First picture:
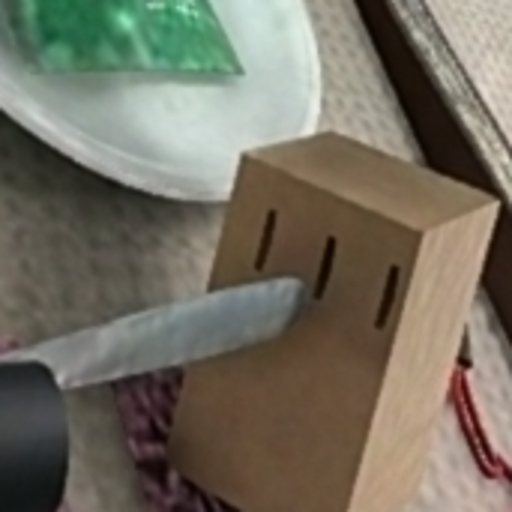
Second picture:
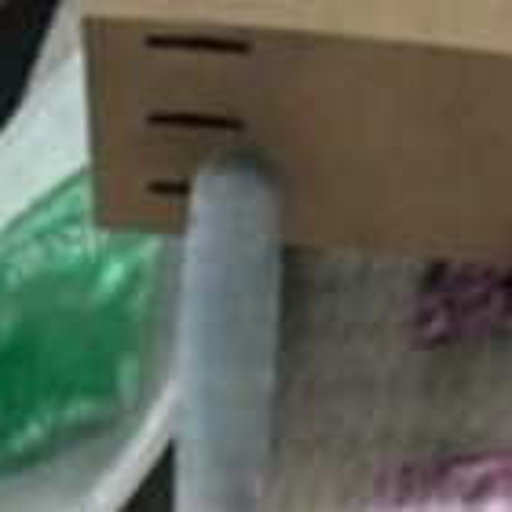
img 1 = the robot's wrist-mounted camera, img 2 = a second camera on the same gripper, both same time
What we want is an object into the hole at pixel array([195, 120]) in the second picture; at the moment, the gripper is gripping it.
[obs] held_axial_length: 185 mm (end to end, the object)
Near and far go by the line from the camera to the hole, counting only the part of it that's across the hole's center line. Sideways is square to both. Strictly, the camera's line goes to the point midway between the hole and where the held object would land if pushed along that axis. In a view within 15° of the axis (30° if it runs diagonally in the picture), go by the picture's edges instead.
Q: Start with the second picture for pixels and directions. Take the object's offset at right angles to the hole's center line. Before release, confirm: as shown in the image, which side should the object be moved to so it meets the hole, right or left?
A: Left
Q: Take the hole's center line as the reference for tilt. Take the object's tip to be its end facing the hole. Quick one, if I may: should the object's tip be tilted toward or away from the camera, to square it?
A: Away
